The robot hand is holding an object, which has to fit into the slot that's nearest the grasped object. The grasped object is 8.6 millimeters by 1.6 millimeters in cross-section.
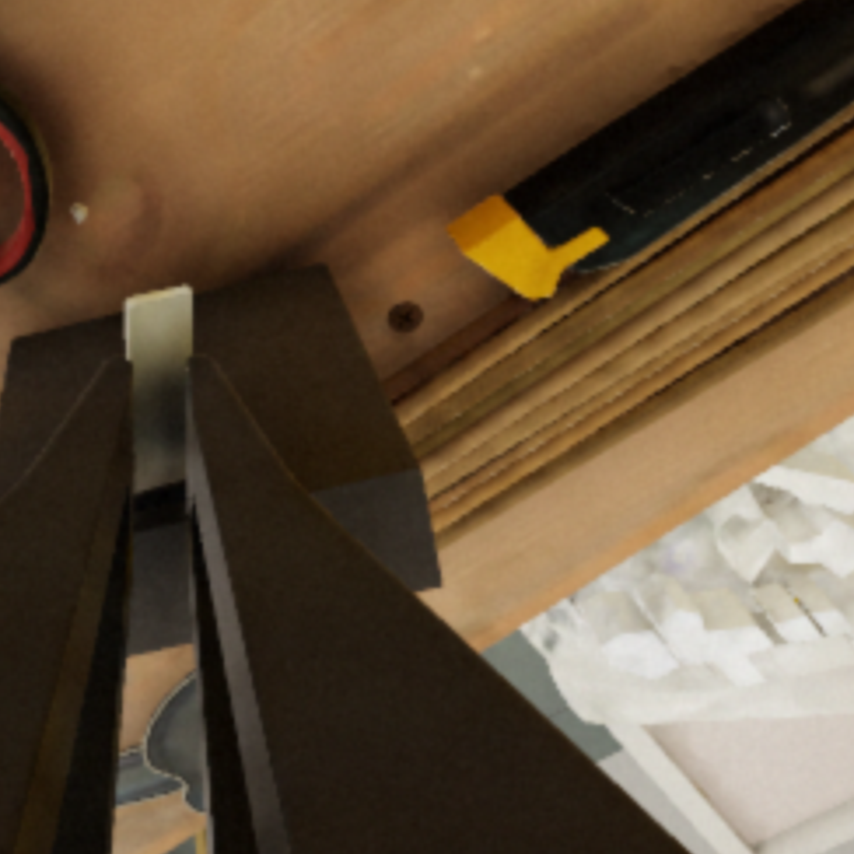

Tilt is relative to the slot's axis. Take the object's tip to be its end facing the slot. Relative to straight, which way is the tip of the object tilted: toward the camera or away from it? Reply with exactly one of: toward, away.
away

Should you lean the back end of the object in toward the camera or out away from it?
away

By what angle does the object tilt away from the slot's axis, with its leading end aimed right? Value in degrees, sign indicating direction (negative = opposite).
-13

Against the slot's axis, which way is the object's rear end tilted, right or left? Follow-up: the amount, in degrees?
right, 13°

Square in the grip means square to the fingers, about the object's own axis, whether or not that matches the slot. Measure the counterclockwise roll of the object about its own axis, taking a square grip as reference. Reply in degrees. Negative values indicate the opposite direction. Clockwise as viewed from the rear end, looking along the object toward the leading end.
17

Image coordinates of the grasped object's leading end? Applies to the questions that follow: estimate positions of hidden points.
(160, 482)

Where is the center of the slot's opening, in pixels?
(159, 498)

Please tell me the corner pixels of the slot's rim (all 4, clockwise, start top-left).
(125, 499), (193, 483), (194, 498), (126, 514)

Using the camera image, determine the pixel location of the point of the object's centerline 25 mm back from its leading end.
(157, 327)

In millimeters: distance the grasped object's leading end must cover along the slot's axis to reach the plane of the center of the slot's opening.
3 mm

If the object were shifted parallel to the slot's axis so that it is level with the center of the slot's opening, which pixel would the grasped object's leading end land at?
(165, 496)

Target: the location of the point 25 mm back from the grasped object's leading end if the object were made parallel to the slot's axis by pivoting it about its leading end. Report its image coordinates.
(111, 330)

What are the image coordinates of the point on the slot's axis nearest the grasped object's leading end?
(155, 484)
